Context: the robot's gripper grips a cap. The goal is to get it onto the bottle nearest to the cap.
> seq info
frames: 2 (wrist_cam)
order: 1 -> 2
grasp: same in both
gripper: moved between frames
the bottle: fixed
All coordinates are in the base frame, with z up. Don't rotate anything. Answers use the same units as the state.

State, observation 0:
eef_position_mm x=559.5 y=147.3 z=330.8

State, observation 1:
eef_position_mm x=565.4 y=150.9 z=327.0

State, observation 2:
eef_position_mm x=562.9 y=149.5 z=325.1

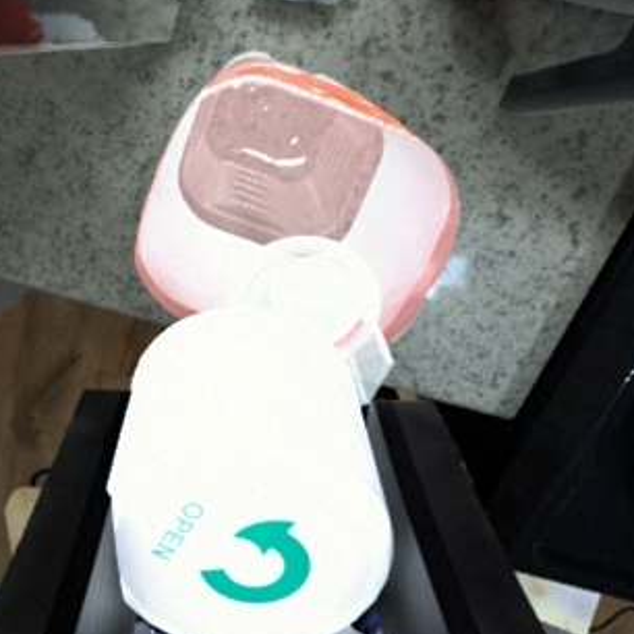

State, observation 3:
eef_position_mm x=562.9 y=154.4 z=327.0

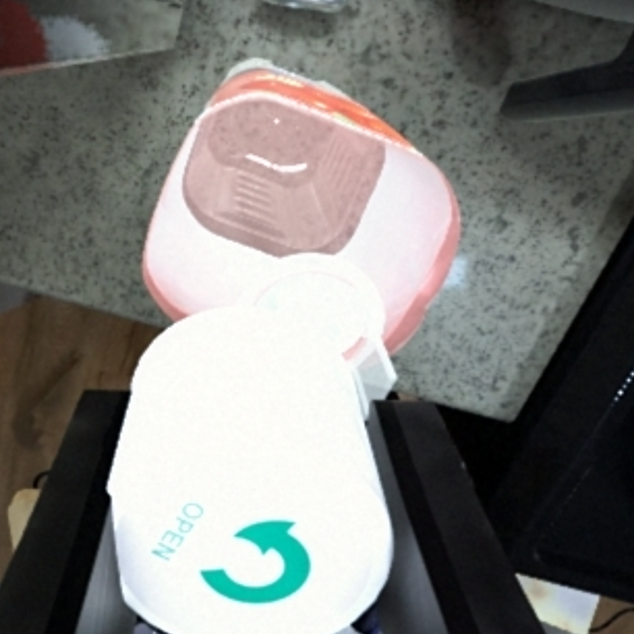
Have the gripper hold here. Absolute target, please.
x=562.9 y=154.4 z=327.0
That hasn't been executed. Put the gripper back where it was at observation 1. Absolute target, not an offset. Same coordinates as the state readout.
x=565.4 y=150.9 z=327.0
